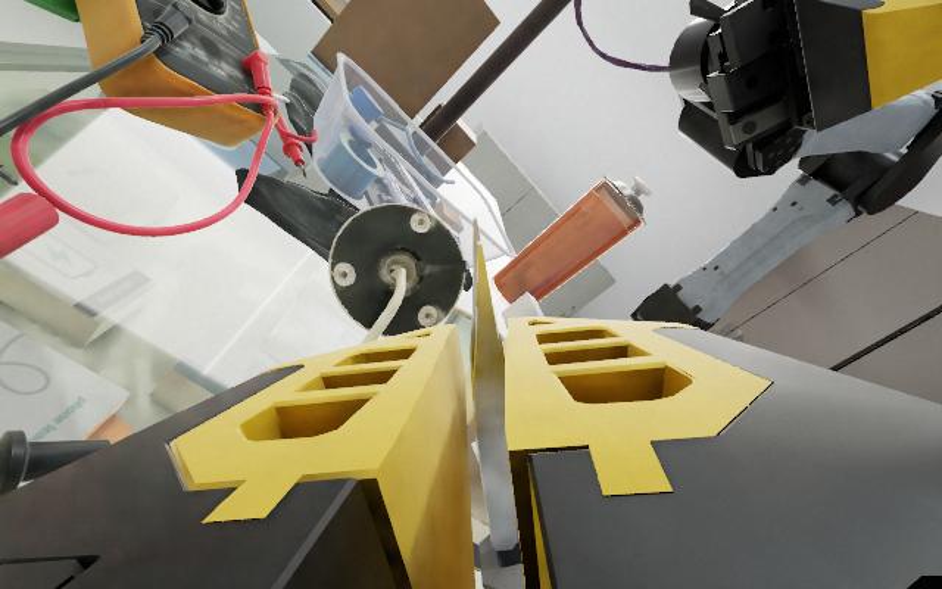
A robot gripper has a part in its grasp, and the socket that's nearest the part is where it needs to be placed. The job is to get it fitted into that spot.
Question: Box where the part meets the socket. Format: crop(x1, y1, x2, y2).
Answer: crop(410, 439, 560, 589)
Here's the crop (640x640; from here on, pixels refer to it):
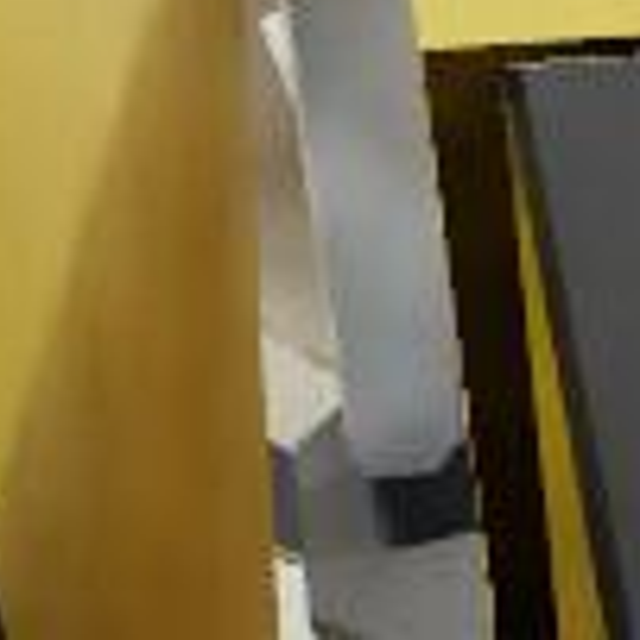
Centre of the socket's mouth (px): [445, 491]
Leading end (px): [401, 451]
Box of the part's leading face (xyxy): [352, 423, 451, 479]
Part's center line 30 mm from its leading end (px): [370, 118]
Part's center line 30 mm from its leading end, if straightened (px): [266, 91]
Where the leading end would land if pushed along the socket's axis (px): [409, 472]

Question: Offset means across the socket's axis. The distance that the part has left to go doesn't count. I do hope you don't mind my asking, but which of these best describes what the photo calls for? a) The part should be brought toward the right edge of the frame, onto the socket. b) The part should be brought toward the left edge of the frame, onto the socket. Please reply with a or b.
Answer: a

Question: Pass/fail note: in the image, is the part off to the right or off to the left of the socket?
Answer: Off to the left

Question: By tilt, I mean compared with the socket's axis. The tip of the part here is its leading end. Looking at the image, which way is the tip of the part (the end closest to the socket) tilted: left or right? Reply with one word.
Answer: left

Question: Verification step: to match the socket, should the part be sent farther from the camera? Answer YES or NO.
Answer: NO

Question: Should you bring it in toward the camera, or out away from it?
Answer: In toward the camera

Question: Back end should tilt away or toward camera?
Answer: away
